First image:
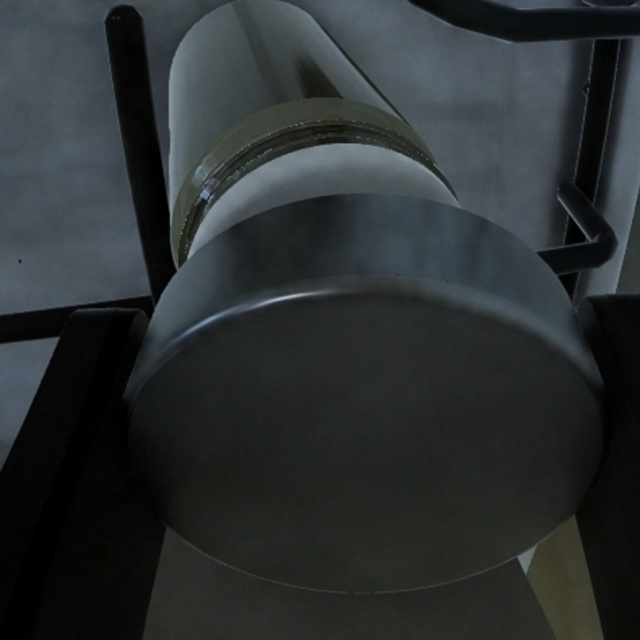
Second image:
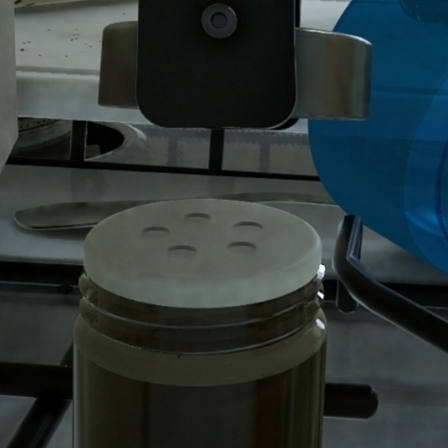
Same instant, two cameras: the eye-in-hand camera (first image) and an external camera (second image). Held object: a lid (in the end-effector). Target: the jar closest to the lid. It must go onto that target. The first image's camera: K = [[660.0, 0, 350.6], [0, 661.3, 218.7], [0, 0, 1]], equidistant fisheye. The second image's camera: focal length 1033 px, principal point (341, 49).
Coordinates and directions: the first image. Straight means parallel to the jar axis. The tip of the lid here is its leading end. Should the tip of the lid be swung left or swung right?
It should be swung left.
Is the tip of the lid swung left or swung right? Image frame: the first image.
It's swung right.
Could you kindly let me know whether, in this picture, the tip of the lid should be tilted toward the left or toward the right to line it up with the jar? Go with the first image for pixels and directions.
The tip should be tilted toward the left.
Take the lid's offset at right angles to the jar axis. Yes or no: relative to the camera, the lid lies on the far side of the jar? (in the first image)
No
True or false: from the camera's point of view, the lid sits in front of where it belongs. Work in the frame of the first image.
True
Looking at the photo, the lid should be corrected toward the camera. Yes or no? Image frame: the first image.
No
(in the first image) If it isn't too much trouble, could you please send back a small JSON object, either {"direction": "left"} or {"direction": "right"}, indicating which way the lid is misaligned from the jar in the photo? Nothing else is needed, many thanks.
{"direction": "left"}
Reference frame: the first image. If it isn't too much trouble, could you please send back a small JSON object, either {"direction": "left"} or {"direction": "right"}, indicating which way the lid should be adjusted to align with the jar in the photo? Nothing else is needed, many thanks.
{"direction": "right"}
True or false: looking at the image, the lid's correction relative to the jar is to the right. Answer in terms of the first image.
True
